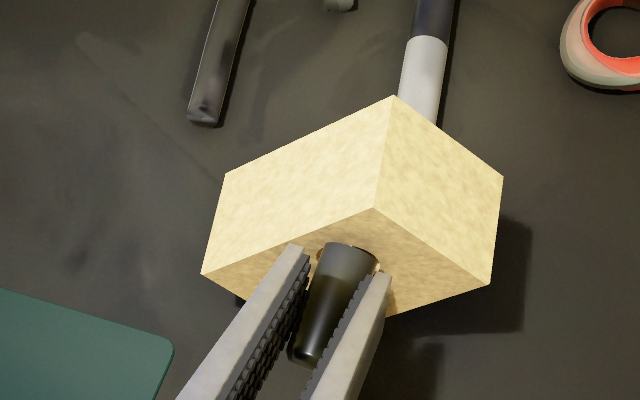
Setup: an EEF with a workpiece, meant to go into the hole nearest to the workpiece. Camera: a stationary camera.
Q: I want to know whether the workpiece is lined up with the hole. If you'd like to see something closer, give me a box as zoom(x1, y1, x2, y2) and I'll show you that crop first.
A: zoom(230, 130, 500, 400)
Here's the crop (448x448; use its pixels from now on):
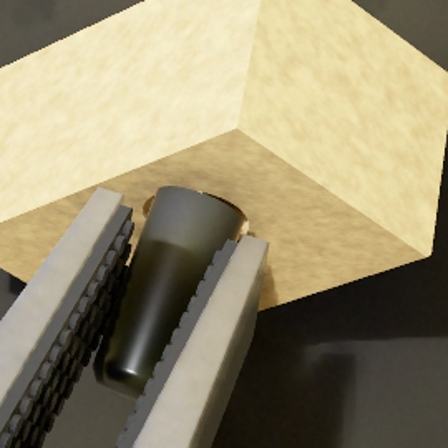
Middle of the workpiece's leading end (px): (199,207)
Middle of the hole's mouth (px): (195,218)
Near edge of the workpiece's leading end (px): (201,192)
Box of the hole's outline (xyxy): [142, 190, 249, 245]
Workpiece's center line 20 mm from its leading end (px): (157,317)
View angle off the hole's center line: 61 deg
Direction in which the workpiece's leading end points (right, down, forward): [0.35, -0.87, 0.33]
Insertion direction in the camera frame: [0.17, -0.83, 0.53]
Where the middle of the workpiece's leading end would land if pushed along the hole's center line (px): (202,196)

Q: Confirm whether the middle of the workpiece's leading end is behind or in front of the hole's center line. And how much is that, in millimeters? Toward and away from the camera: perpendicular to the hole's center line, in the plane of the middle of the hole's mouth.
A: 7.5 mm in front

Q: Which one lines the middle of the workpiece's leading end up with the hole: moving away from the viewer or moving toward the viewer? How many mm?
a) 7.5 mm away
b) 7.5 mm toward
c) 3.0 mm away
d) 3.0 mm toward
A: a

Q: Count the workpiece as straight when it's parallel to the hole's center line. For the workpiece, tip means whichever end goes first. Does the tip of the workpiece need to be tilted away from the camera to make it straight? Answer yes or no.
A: yes

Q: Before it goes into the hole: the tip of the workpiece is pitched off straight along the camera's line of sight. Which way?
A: Toward the lens

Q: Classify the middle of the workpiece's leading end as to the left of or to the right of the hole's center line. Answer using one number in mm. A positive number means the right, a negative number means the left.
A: 0.3

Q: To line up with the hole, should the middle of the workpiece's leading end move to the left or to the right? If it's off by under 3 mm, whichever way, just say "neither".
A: neither

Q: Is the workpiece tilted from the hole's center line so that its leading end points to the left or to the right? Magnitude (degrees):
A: 10 deg right

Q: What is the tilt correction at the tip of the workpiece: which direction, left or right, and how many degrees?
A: Left, 10°
